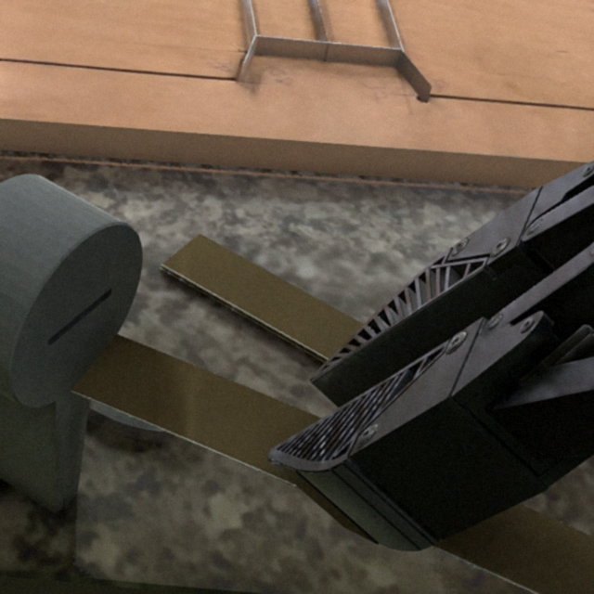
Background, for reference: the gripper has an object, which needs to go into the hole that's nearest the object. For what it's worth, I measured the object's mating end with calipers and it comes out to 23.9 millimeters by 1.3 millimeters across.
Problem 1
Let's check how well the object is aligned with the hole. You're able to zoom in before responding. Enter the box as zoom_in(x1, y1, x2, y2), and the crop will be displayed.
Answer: zoom_in(0, 170, 360, 530)
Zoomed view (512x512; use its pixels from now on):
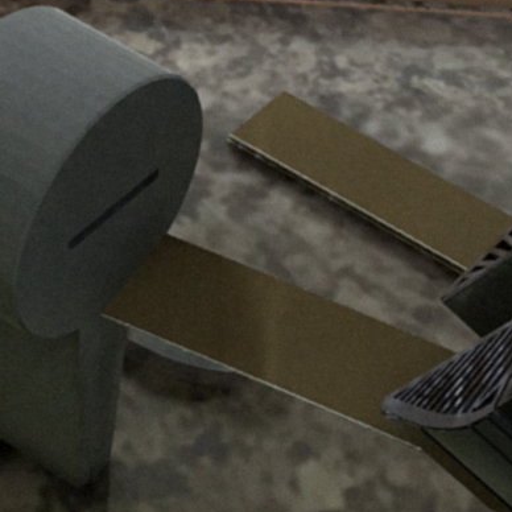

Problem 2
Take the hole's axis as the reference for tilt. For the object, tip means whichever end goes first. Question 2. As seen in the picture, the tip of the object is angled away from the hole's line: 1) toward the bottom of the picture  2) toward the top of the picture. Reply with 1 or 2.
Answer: 1

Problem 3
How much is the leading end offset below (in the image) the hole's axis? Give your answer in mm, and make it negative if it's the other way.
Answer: +8.1

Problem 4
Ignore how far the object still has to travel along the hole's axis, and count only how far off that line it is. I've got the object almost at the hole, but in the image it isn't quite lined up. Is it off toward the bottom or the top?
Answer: bottom

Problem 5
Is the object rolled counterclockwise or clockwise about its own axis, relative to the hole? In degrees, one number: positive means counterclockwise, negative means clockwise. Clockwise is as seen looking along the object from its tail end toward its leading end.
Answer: 0

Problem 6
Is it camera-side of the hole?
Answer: No.

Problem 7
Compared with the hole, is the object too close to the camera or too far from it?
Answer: Too far

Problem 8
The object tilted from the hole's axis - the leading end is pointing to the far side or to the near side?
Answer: Near side

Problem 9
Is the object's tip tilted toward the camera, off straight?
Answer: Yes.

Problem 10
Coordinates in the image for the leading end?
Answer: (134, 273)

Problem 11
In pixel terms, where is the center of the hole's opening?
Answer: (114, 209)

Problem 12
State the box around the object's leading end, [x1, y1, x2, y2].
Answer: [101, 233, 166, 316]

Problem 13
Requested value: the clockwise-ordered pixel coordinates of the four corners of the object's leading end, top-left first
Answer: (166, 233), (165, 236), (101, 316), (102, 313)

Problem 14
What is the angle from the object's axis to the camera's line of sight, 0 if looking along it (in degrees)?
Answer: 72°

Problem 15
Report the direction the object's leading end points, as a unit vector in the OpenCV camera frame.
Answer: [-0.91, -0.37, 0.18]

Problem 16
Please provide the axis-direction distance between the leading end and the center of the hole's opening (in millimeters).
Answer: 5.5 mm

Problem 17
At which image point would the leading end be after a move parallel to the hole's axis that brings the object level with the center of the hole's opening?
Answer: (110, 259)

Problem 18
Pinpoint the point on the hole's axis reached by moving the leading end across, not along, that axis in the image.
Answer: (139, 223)

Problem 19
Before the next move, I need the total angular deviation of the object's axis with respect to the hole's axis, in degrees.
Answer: 9°
